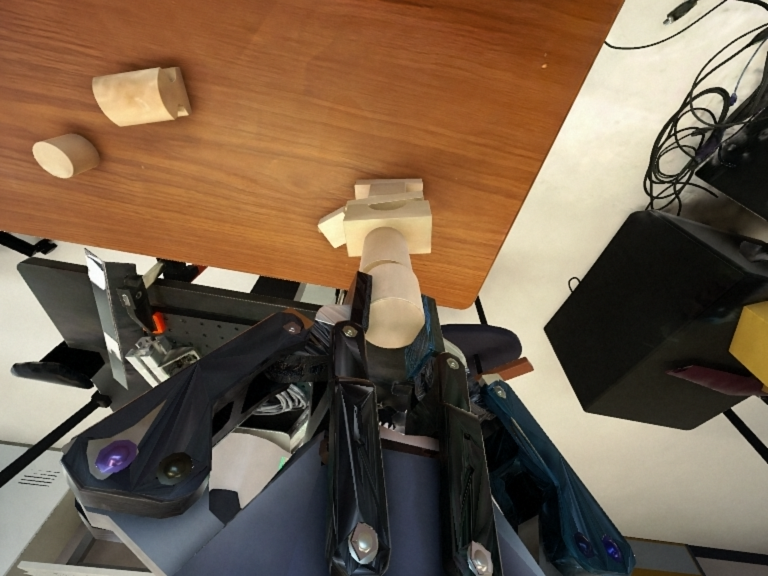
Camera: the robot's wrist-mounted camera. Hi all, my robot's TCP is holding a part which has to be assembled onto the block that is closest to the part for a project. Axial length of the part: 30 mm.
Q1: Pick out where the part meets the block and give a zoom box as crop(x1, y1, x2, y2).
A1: crop(320, 200, 460, 340)
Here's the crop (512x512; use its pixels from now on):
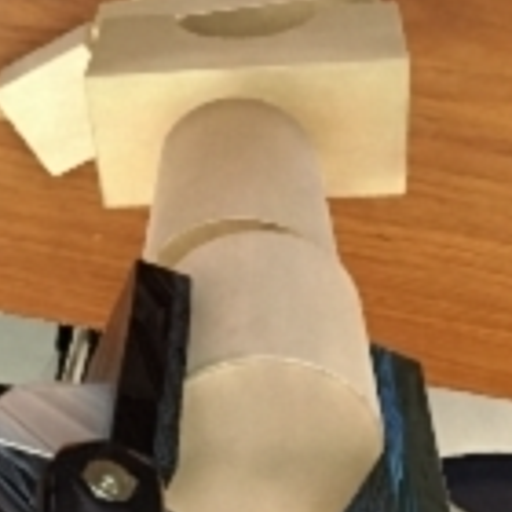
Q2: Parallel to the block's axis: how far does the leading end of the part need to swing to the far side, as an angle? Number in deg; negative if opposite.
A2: -4.9
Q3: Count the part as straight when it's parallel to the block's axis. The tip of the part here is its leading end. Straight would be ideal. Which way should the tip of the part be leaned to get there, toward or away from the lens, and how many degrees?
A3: Toward the lens, 4.9°
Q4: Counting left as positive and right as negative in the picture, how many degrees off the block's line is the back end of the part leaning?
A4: -2.1°
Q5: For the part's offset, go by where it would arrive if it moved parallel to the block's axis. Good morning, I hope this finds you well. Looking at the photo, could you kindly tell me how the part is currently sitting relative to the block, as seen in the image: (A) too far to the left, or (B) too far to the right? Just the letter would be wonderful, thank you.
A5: B
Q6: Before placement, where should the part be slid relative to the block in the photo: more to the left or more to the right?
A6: It should be slid more to the left.
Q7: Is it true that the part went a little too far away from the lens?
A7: No
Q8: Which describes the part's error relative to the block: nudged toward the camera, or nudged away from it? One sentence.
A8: It's nudged toward the camera.
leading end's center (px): (257, 318)
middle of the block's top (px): (241, 307)
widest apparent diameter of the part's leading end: 206 px
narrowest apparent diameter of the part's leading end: 169 px
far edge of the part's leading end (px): (253, 400)
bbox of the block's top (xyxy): [136, 219, 345, 385]
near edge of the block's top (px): (244, 218)
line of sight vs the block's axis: 37.5°
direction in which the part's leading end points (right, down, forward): [0.00, -0.55, 0.84]
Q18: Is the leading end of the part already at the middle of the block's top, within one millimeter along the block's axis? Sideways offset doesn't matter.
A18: no
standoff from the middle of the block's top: 9.7 mm
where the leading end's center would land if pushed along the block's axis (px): (259, 277)
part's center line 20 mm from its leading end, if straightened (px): (254, 416)
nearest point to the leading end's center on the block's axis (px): (239, 348)
